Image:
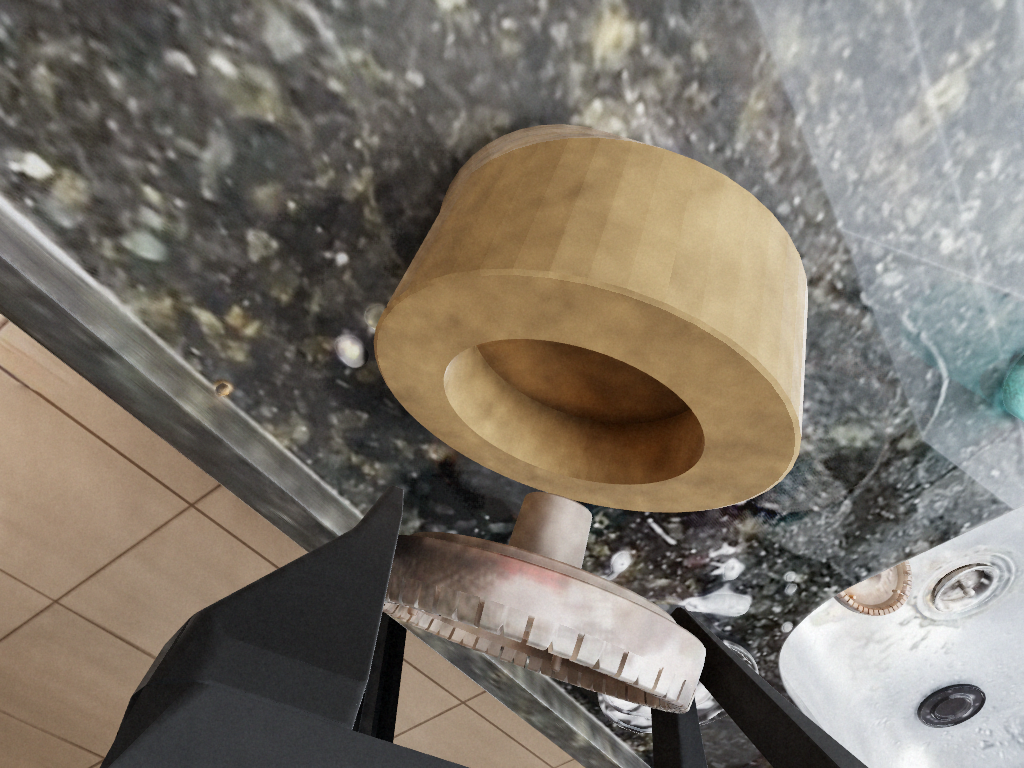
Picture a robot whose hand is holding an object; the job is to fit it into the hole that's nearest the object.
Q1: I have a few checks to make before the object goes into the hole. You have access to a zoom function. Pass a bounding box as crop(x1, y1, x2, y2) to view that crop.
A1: crop(210, 200, 710, 700)
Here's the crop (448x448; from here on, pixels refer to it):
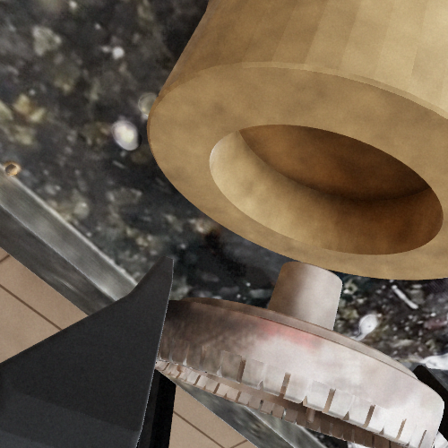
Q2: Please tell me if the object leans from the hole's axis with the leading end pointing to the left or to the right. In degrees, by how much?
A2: left, 0.3 degrees
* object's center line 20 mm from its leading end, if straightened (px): (293, 339)
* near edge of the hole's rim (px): (337, 133)
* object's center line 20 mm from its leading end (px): (293, 339)
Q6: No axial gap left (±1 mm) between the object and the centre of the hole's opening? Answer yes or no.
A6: no
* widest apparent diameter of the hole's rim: 242 px
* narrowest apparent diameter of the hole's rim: 115 px
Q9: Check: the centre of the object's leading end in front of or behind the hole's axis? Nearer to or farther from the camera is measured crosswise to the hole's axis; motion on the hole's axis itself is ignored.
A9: behind
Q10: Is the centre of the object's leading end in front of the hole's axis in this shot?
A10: no
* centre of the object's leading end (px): (312, 274)
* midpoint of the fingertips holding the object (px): (292, 329)
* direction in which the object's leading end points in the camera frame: [0.30, -0.82, 0.48]
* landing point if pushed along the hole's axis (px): (328, 216)
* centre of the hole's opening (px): (319, 200)
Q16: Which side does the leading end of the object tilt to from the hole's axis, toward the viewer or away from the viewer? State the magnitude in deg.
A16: toward, 1.2 degrees
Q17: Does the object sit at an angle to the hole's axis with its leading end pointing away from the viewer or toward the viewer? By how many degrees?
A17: toward, 1.2 degrees
